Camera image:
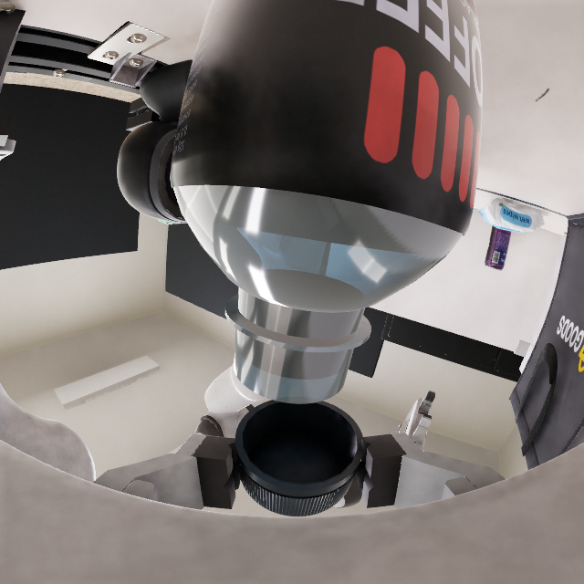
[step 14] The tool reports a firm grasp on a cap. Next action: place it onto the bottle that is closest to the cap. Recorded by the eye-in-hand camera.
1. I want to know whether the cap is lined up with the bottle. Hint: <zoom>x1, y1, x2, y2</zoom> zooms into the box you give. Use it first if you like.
<zoom>190, 270, 490, 570</zoom>
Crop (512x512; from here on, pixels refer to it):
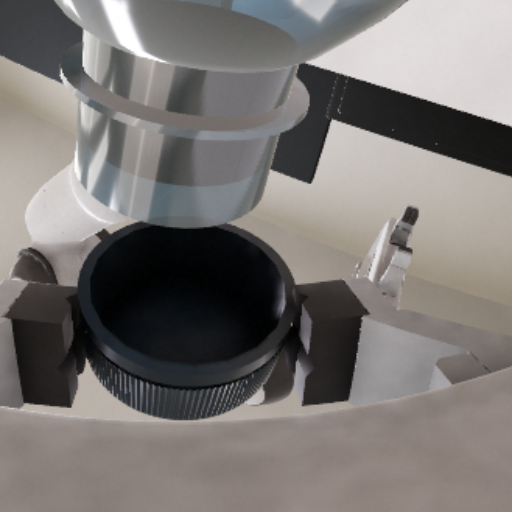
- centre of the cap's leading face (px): (188, 284)
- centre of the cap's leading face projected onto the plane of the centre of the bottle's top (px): (208, 199)

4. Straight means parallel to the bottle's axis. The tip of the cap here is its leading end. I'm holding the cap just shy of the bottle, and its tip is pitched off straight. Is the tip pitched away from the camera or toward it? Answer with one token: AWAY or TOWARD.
TOWARD
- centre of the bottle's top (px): (170, 167)
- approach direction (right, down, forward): [0.15, -0.95, -0.28]
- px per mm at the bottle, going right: 5.9
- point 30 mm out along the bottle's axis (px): (149, 288)
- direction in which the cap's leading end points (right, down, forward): [0.06, -0.94, -0.33]
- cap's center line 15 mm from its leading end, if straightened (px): (175, 334)

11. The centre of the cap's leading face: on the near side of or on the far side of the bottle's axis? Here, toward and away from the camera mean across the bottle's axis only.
near side

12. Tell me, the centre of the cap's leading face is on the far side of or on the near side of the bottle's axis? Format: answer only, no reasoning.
near side
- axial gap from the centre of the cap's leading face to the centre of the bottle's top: 19.2 mm
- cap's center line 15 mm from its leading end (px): (182, 331)
